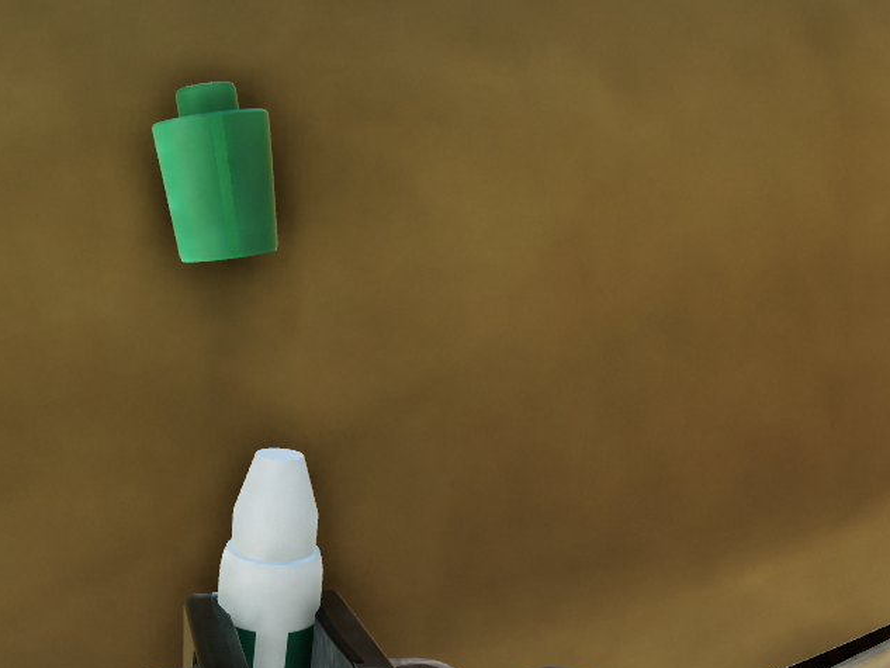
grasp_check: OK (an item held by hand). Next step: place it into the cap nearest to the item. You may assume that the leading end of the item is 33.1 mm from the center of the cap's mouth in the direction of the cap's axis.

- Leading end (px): (279, 454)
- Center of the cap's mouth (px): (229, 255)
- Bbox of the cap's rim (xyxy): [185, 249, 273, 261]
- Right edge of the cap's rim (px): (273, 249)
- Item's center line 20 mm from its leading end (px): (271, 567)
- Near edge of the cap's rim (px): (229, 258)
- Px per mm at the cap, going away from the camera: 0.4
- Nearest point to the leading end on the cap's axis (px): (252, 447)
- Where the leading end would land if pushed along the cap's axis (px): (257, 254)
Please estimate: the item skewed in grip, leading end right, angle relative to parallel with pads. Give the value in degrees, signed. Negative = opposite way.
+0.6
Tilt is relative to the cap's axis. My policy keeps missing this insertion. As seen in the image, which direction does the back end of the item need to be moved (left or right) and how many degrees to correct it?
Right, 9.1 degrees
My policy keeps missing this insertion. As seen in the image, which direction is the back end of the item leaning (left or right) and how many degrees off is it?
Left, 9.1 degrees
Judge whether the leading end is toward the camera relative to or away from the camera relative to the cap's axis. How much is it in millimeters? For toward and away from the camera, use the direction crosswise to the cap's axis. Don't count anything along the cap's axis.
Unclear from this view: somewhere between 16.0 mm toward and 2.0 mm toward. A closer look or another angle would help.
